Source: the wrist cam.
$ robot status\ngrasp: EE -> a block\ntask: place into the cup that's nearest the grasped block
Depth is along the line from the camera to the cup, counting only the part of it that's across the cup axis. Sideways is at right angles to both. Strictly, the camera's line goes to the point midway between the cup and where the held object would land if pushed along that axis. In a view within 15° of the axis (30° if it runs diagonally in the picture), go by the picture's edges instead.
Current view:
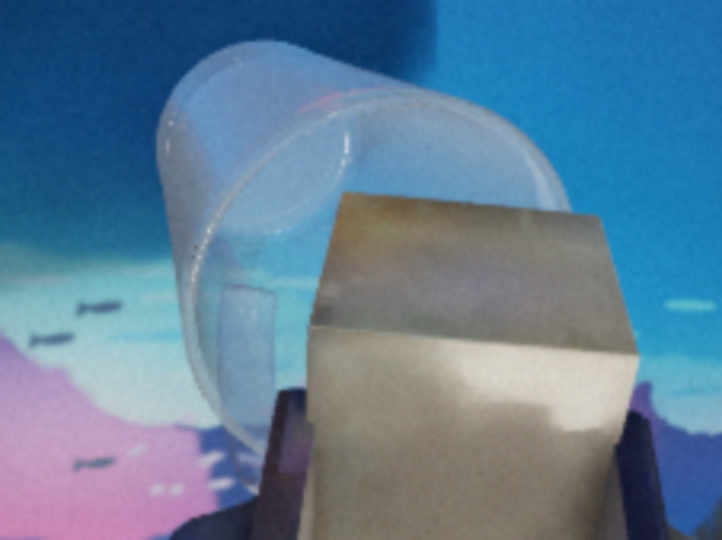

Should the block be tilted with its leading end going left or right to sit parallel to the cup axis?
Left
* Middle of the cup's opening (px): [395, 302]
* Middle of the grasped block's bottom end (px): [458, 314]
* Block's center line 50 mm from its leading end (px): [458, 471]
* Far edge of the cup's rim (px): [498, 414]
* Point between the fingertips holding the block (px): [459, 425]
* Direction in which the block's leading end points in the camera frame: [0.01, -0.53, 0.85]
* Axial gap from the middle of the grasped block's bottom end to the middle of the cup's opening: 13 mm
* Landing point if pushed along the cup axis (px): [434, 288]
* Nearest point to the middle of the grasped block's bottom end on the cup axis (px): [417, 329]
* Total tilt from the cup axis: 24°
